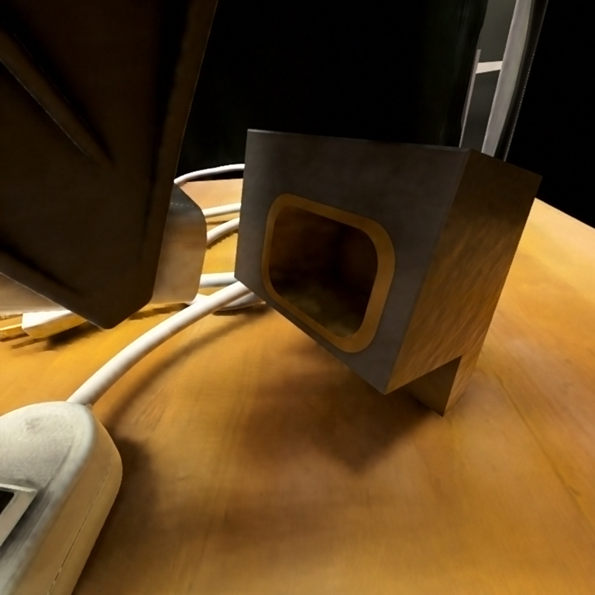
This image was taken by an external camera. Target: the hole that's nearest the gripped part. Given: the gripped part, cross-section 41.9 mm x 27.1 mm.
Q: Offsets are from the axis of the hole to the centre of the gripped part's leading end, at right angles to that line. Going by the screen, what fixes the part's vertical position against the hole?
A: Bring it lower

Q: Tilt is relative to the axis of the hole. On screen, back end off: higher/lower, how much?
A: Higher, 3.9°

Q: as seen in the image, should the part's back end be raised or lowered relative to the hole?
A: it should be lowered.

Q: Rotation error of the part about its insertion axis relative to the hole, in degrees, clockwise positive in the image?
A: +8.0

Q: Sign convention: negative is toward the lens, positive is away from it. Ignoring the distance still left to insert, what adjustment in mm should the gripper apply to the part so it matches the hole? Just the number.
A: -22.8
